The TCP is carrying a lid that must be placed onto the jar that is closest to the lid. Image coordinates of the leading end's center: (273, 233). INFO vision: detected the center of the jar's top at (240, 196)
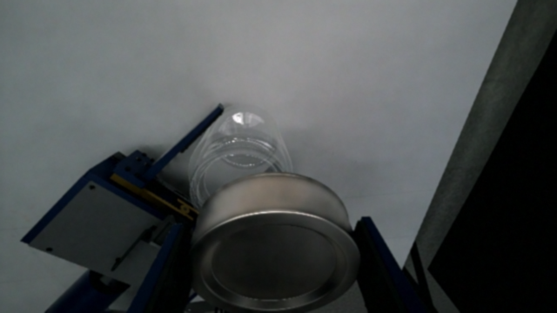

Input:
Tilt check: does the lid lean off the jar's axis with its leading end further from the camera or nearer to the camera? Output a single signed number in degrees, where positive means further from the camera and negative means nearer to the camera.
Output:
-2

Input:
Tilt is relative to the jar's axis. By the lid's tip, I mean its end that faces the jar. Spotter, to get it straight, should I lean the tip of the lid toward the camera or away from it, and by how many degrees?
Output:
Away from the camera, 2°

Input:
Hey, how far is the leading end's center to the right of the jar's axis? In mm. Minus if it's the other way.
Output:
+17.8

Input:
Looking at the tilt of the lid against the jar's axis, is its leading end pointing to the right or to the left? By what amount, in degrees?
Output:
right, 4°

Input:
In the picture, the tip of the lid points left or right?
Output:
right

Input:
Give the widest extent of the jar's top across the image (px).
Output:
99 px

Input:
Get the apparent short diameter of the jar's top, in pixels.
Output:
78 px

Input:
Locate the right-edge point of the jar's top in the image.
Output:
(288, 195)

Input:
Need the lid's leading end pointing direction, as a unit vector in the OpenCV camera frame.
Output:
[-0.04, -0.48, 0.88]

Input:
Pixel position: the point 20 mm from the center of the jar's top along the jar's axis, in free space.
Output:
(238, 220)

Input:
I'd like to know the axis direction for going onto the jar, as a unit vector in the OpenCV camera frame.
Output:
[-0.12, -0.44, 0.89]

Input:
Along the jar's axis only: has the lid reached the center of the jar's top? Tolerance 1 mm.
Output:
no

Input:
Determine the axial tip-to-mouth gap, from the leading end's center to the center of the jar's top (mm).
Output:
30.7 mm

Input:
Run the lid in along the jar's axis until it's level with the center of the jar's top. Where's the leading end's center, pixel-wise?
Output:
(269, 194)
